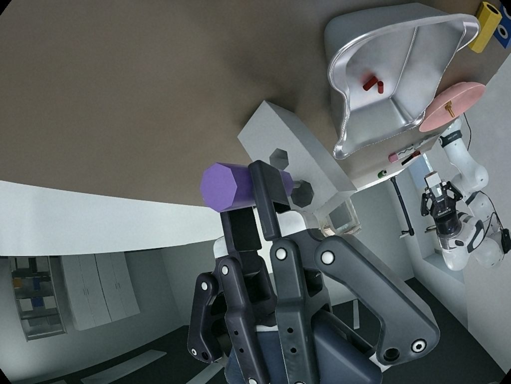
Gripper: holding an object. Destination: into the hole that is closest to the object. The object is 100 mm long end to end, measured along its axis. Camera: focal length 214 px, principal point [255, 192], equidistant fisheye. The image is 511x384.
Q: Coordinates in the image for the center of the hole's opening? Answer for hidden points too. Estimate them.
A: [301, 193]

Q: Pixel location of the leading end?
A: [297, 184]

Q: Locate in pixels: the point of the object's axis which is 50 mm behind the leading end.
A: [270, 185]

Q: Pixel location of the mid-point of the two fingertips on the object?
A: [247, 177]

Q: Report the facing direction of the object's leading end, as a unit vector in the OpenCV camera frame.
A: [0.52, -0.05, 0.85]

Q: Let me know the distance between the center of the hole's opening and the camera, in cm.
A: 18.2 cm

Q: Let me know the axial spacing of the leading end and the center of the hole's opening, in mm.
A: 3 mm

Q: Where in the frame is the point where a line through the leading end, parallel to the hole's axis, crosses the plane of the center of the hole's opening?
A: [299, 184]

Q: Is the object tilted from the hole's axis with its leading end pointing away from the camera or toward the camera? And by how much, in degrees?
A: Away, 12°

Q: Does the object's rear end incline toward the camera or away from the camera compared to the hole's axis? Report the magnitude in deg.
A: Toward, 12°

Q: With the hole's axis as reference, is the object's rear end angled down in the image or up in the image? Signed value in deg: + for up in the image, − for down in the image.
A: -1

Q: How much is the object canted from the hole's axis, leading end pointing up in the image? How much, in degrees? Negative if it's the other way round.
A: 1
